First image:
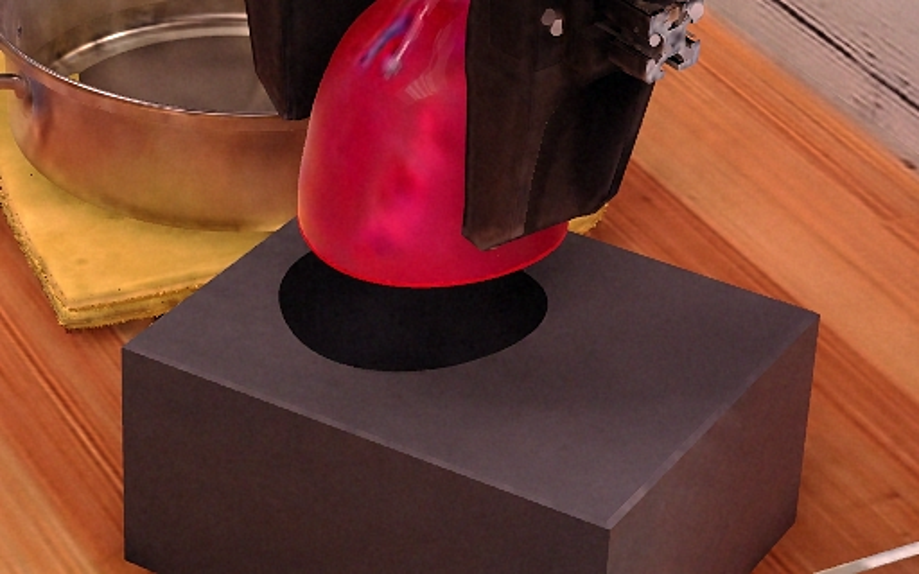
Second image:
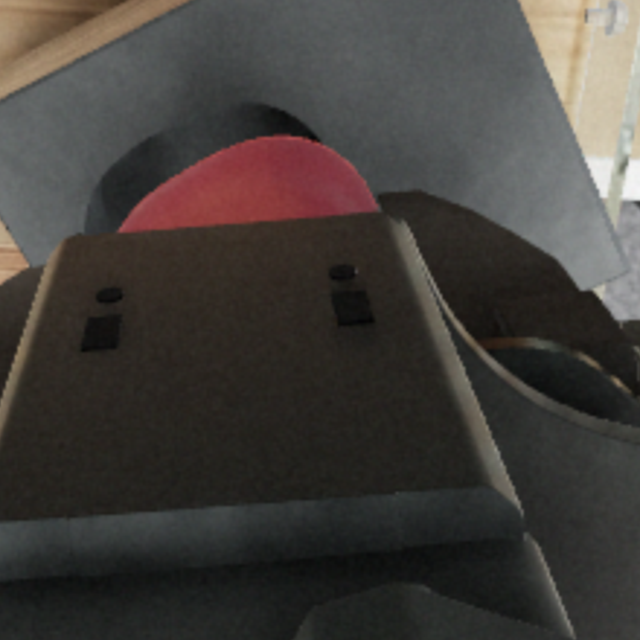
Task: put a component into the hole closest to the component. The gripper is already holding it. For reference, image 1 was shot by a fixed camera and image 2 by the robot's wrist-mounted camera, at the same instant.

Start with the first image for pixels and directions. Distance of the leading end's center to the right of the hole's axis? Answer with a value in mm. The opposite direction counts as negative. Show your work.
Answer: Leading end at (431, 219), hole at (410, 300)
Gap along the axis ≈ 17.6 mm
Pushed straight in, it lands at (427, 314)
Its miss has a component of 17.2 px to the right
Scale that way ≈ 6.21 px/mm
Offset = 17.2 / 6.21 = 2.8 mm
Final answer: +2.8
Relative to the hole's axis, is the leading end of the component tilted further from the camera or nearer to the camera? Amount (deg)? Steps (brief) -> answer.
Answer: Leading end at (431, 219)
30 mm back along its center line: (439, 50)
If it were straight, that would be at (439, 50)
The difference has a component of 0.4 px nearer to the camera
At about 2.99 px/mm, that's 0.4 / 2.99 = 0.1 mm
Its tail end leans asin(0.1 / 30) = 0° that way
Final answer: 0°
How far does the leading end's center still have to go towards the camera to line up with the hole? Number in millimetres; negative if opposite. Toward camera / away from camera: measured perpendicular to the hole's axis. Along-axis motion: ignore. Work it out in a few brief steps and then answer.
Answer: The first image: leading end at (431, 219), hole at (410, 300)
The second image: leading end at (255, 273), hole at (222, 232)
Let g be the gap along the axis, d the offset away from the first image's camera, and s the offset to the right in the first image
s ≈ 2.8 mm
In the first image it looks 12.9 mm out along the axis: 0.85 g + 0.52 d = 12.9
In the second image it looks 4.9 mm across the axis (right is positive): -0.86 d + 0.52 s = 4.9
Solving: g = 17.6 mm, d = -4.0 mm
Final answer: -4.0
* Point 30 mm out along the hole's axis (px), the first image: (417, 137)
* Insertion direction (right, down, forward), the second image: [-0.01, -0.37, 0.93]
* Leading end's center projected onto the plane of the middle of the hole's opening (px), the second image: (253, 232)
